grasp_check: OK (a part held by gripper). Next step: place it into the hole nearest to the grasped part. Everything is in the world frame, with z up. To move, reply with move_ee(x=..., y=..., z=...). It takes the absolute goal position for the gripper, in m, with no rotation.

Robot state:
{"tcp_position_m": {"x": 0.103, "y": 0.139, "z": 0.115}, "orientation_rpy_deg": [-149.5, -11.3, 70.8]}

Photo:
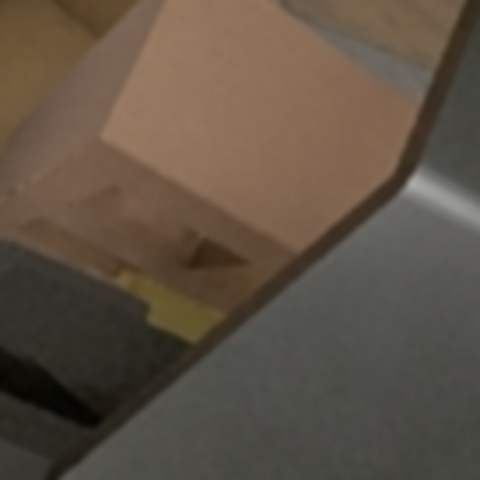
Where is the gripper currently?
{"x": 0.103, "y": 0.139, "z": 0.115}
